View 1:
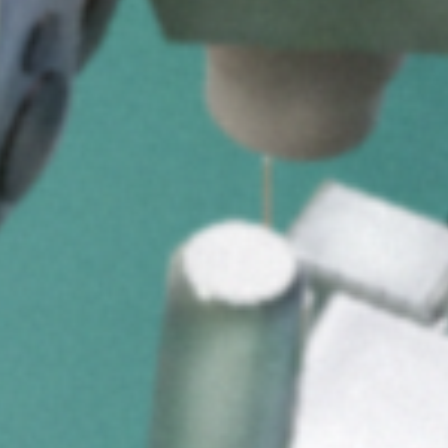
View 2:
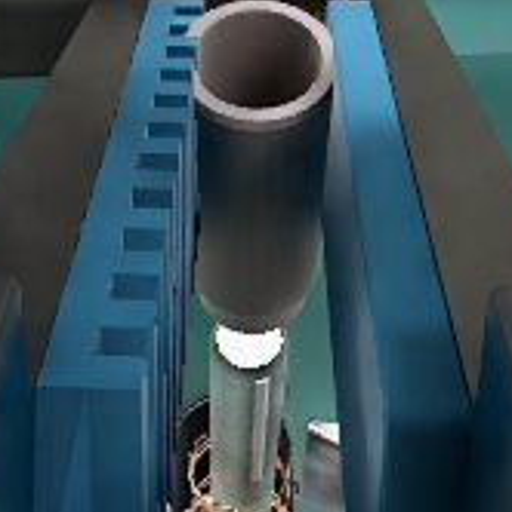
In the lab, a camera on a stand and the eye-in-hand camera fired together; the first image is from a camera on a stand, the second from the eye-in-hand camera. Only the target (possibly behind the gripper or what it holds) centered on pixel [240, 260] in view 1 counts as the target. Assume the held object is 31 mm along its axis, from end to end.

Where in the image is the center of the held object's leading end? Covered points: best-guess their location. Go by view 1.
[293, 99]
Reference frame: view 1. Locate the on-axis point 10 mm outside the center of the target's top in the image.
[258, 121]
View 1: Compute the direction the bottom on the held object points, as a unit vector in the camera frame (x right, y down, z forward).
[-0.09, 0.70, 0.71]
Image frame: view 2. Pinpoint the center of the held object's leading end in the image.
[252, 285]
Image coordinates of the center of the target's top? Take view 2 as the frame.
[249, 337]
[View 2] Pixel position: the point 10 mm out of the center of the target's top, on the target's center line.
[251, 282]
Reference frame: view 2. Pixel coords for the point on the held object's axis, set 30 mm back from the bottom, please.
[256, 62]
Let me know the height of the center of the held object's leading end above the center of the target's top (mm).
12.5 mm
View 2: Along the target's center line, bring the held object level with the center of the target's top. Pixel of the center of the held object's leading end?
[249, 354]
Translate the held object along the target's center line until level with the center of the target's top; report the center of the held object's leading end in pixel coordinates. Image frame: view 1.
[269, 274]
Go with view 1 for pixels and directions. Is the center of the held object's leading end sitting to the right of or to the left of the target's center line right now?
Right
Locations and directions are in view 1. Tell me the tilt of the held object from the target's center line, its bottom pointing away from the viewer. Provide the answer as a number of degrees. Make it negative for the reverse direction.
1
